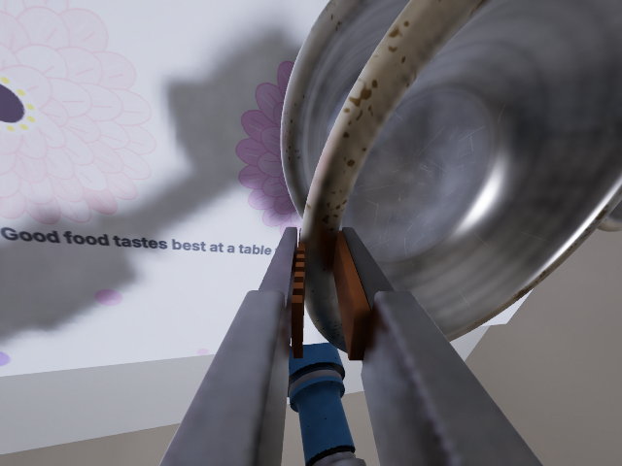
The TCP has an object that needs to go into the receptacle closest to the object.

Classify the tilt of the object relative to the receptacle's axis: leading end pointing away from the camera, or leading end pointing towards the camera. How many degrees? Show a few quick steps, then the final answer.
If it were straight, the object would be seen about 42° from end-on
It's seen about 49° from end-on
Its tail end leans 49 - 42 = 7° away from the camera, so its leading end points towards the camera
Answer: Towards, 7°
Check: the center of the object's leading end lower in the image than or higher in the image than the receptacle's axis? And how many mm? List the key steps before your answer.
Leading end at [417, 191], receptacle at [421, 148]
Gap along the axis ≈ 15.3 mm
Pushed straight in, it lands at [403, 185]
Its miss has a component of 40.5 px down in the image
Scale that way ≈ 1.59 px/mm
Offset = 40.5 / 1.59 = 25.5 mm
Answer: Lower, 25.5 mm
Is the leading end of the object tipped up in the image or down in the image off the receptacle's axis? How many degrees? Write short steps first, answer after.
Leading end at [417, 191]
50 mm back along its center line: [499, 227]
If it were straight, that would be at [493, 221]
The difference has a component of 4.5 px down in the image
At about 2.43 px/mm, that's 4.5 / 2.43 = 1.9 mm
Its tail end leans asin(1.9 / 50) = 2° that way, so its leading end points up in the image
Answer: Up, 2°
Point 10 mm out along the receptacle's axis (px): [432, 150]
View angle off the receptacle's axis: 39°
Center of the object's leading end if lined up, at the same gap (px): [438, 150]
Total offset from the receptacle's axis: 25.5 mm
